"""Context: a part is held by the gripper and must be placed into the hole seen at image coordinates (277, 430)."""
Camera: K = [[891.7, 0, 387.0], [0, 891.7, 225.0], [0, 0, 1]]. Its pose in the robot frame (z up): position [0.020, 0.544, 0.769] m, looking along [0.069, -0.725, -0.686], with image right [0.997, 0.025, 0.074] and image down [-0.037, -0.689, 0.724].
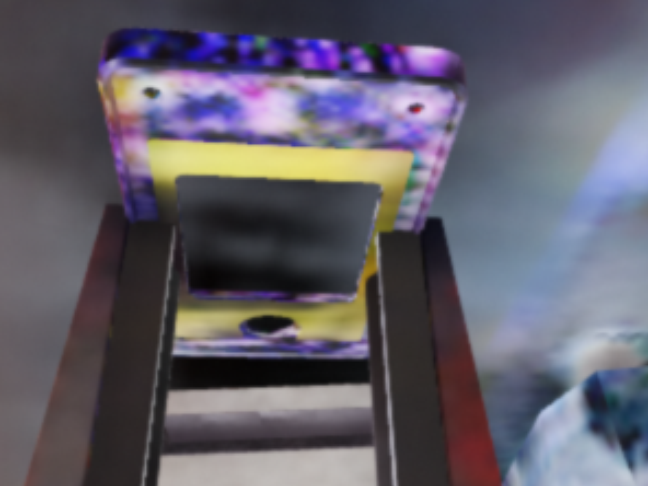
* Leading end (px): [268, 345]
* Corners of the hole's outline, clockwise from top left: [157, 416], [395, 407], [398, 444], [154, 455]
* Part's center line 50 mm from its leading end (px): [275, 242]
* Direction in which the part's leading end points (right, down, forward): [-0.14, 0.50, 0.85]
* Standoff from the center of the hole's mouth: 1.7 mm
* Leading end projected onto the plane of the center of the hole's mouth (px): [269, 348]

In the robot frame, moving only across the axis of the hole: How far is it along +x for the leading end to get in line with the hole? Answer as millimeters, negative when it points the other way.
2.0

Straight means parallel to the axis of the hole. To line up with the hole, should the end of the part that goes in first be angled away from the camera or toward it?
toward

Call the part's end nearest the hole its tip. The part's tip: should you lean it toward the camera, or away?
toward

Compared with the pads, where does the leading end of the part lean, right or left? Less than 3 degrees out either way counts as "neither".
neither

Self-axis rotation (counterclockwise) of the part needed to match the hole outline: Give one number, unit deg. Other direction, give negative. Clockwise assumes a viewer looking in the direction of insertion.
1.4

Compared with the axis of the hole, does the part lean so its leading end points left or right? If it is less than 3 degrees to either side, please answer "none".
Left

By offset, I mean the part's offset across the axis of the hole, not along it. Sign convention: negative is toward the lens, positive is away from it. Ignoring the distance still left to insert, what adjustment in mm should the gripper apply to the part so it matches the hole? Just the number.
-20.3

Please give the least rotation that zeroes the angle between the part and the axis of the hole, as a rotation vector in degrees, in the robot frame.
[-1, -1, 4]

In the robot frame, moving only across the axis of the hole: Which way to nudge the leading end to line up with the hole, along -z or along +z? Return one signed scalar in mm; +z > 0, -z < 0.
19.7

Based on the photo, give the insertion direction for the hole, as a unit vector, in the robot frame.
[-0.02, -0.98, -0.21]

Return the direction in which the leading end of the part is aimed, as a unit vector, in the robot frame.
[-0.10, -0.97, -0.23]
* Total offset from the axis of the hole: 20.3 mm
